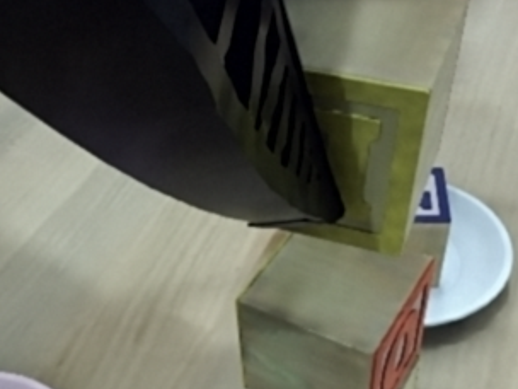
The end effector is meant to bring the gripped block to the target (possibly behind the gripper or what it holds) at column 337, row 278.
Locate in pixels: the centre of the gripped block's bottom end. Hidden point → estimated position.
(338,183)

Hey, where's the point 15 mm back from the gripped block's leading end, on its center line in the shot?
(345,107)

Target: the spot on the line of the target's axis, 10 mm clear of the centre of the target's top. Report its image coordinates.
(339,240)

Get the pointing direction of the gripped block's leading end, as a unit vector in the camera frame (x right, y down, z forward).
[0.03, 0.66, 0.75]

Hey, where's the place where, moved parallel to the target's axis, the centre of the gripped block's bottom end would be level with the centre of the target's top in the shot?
(334,277)

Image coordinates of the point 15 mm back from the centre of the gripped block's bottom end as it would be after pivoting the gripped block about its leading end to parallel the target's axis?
(342,107)

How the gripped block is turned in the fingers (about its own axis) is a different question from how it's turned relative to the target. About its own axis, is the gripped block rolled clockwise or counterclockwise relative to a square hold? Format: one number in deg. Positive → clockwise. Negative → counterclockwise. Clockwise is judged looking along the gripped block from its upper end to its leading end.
-7

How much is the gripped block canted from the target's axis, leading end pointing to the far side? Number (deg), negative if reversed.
0

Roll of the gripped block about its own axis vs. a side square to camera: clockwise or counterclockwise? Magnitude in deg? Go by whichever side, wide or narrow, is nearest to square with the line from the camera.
13° clockwise

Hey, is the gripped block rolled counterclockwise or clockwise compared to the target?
Counterclockwise

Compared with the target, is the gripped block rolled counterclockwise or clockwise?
Counterclockwise

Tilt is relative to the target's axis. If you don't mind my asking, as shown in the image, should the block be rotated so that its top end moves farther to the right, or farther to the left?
Its top end should move 2° farther to the left.

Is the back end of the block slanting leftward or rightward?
It slants rightward.
